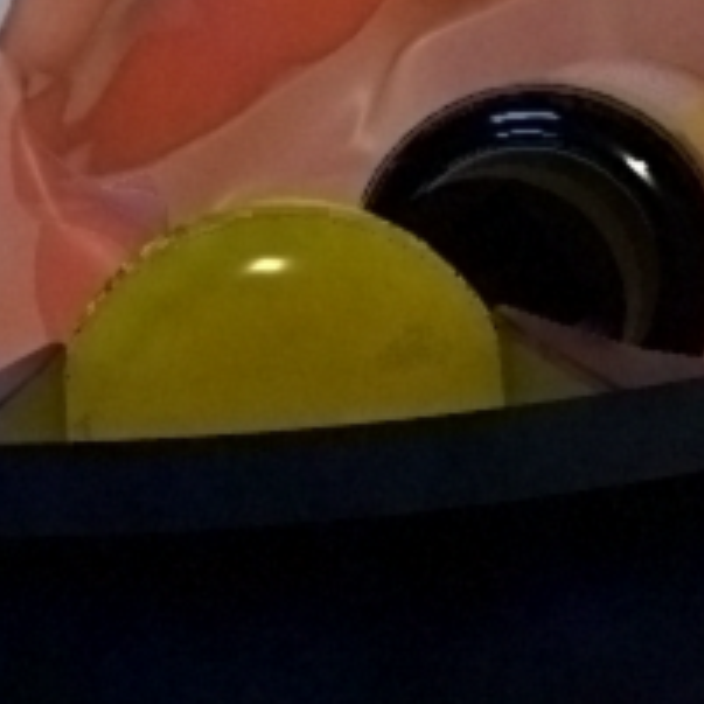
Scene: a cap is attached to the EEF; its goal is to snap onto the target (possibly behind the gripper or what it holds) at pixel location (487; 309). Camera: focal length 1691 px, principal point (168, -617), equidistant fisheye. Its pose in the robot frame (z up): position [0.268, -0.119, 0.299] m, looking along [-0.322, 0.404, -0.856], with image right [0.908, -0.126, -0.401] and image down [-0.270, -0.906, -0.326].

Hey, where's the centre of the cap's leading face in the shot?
(284, 398)
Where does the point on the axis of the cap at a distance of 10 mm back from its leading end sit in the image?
(286, 421)
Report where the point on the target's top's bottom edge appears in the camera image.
(486, 440)
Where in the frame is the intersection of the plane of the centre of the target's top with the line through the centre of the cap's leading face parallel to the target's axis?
(396, 326)
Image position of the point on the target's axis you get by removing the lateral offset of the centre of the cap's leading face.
(393, 382)
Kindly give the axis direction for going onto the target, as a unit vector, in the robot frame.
[0.00, 0.00, -1.00]
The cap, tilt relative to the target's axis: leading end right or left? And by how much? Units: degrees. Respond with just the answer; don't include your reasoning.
21° left
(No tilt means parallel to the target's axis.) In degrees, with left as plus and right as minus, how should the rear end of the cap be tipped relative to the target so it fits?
+21°
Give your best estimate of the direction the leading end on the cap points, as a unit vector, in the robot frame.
[-0.35, 0.03, -0.94]
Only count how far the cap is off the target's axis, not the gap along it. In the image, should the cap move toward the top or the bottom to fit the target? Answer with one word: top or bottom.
top
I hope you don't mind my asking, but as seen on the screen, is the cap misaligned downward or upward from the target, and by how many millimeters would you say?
Downward, 2.2 mm
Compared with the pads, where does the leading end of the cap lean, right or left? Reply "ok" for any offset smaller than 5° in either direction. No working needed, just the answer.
ok
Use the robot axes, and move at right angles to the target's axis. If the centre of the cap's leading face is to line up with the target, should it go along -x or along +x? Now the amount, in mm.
10.7 mm +x
